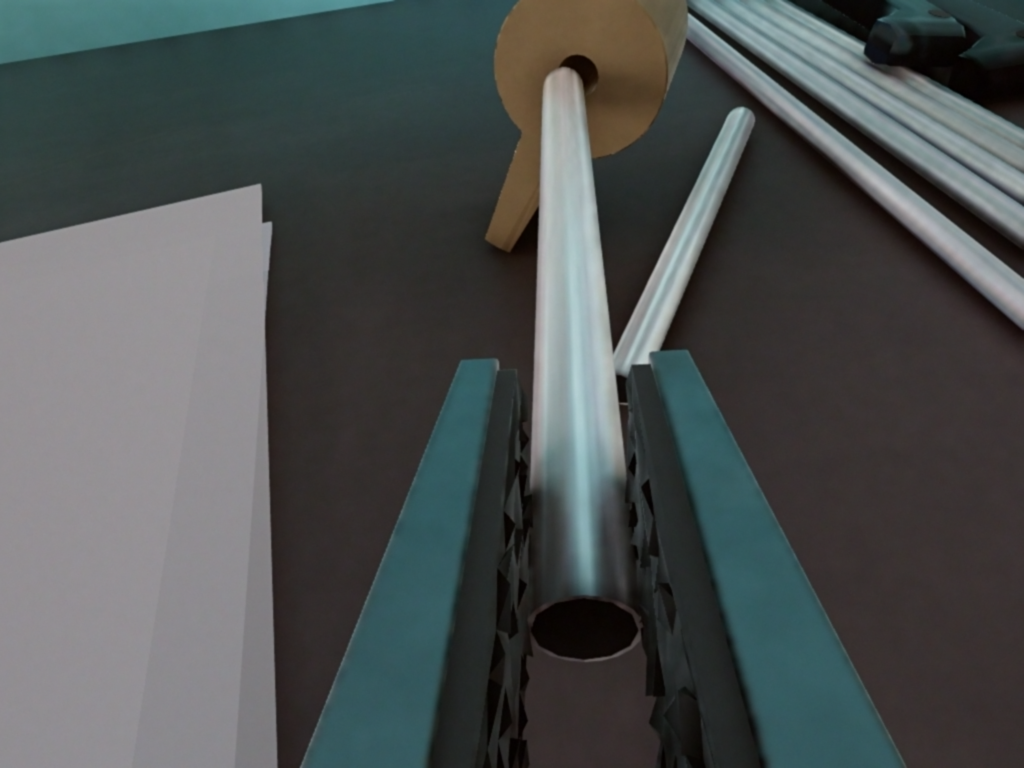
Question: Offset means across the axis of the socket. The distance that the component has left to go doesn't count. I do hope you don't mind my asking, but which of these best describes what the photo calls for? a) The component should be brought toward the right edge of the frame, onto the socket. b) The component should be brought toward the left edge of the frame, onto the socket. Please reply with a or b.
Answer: a
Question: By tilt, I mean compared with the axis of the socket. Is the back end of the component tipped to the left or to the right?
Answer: right
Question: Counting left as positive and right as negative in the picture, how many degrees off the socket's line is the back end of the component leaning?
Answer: -15°
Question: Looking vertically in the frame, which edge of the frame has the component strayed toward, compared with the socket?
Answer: The bottom edge
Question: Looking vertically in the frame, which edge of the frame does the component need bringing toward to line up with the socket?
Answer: The top edge
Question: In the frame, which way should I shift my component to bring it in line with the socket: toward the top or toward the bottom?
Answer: top
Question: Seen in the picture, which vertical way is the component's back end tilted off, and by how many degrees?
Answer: Up, 6°
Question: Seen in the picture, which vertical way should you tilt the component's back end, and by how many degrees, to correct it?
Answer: Down, 6°
